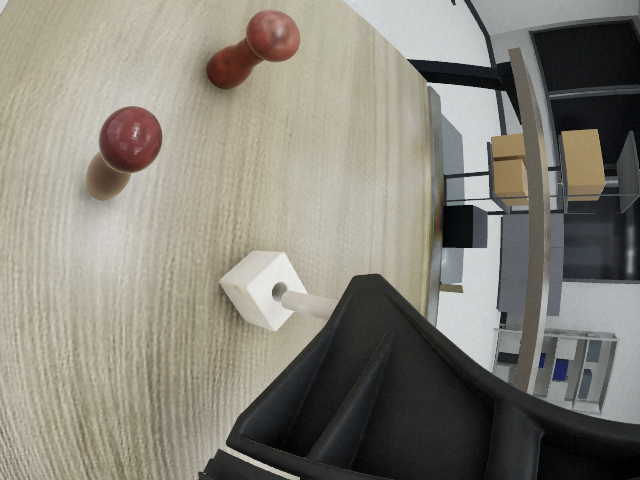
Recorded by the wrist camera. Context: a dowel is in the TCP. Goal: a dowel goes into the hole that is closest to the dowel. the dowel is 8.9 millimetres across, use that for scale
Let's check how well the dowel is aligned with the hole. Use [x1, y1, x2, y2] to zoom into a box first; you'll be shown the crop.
[240, 260, 340, 360]
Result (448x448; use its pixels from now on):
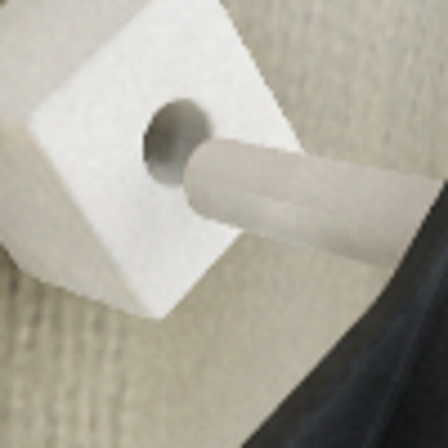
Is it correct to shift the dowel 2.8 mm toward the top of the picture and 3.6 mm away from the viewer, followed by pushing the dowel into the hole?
Yes. It's already straight, so go ahead.
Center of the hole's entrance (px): [182, 144]
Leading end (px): [215, 178]
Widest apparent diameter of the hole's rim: 91 px
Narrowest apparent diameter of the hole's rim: 70 px
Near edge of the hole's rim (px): [146, 136]
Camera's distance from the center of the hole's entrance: 15.9 cm
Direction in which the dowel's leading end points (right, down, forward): [-0.71, -0.02, 0.70]
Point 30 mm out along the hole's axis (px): [378, 183]
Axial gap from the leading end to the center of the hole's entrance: 10.6 mm
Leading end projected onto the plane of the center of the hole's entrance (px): [152, 163]
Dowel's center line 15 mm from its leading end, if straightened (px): [315, 200]
